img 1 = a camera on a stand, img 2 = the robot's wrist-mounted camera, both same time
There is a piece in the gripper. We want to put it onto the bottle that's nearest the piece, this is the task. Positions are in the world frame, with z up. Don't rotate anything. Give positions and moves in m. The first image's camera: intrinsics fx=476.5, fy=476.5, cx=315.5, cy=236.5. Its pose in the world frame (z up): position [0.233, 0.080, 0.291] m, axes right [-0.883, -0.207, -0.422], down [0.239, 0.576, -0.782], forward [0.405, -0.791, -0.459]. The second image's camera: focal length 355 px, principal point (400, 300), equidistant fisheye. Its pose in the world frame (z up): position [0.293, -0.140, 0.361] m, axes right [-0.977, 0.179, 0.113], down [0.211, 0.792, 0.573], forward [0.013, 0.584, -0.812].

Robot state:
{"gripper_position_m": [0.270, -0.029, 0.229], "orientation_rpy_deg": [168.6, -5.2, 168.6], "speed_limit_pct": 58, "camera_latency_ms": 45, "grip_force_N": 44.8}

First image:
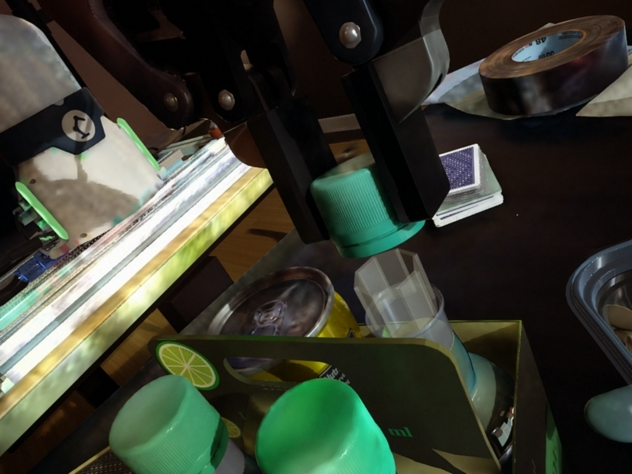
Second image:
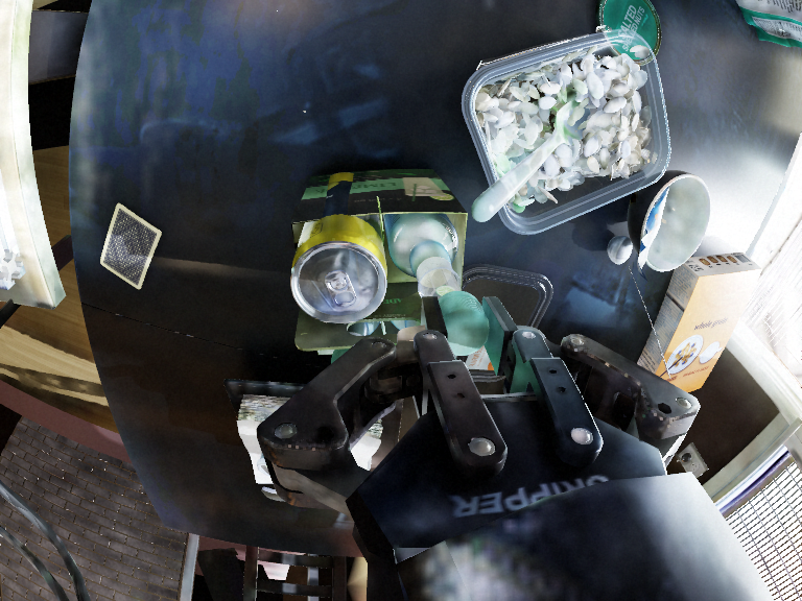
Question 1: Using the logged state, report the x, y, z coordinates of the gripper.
[0.270, -0.029, 0.229]
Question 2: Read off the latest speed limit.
58%
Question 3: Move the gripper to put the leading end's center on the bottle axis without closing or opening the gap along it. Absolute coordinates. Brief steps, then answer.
Now at [0.270, -0.029, 0.229]
Move by [0.003, 0.000, 0.000]
x: 0.270 + 0.003 = 0.273
y: -0.029 + 0.000 = -0.029
z: 0.229 + 0.000 = 0.229
=> [0.273, -0.029, 0.229]
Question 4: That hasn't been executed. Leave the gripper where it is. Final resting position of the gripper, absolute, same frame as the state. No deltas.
[0.270, -0.029, 0.229]
